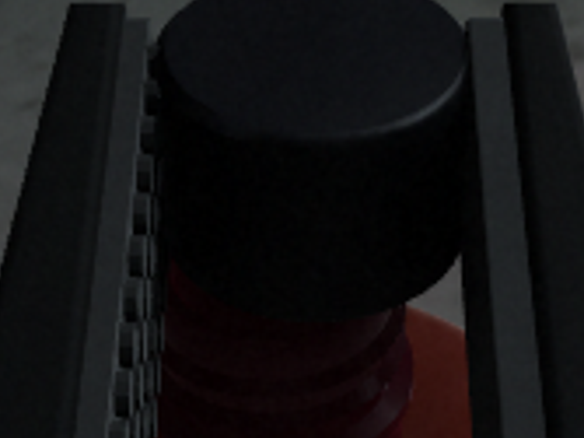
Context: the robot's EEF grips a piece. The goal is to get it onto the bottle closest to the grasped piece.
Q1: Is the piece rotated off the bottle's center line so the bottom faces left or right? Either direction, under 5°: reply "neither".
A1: neither

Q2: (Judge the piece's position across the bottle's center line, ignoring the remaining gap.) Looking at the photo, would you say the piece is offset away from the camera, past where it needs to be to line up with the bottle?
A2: No

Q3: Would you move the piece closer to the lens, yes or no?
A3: No

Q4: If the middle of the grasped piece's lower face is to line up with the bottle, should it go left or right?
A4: left

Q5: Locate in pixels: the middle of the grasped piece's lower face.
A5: (315, 223)

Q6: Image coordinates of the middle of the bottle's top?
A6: (271, 260)

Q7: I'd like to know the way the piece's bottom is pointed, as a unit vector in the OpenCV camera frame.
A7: [-0.03, 0.81, 0.59]

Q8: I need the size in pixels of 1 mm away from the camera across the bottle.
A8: 7.3

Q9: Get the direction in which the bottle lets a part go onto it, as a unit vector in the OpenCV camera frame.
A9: [-0.02, 0.80, 0.59]

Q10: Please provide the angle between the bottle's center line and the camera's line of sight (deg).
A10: 49°

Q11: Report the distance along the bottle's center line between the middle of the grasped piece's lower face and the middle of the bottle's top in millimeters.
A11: 6 mm

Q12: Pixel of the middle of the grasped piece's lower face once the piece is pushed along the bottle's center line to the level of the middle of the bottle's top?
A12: (316, 273)

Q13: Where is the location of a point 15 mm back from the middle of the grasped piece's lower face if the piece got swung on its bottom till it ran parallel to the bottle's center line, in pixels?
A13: (313, 81)
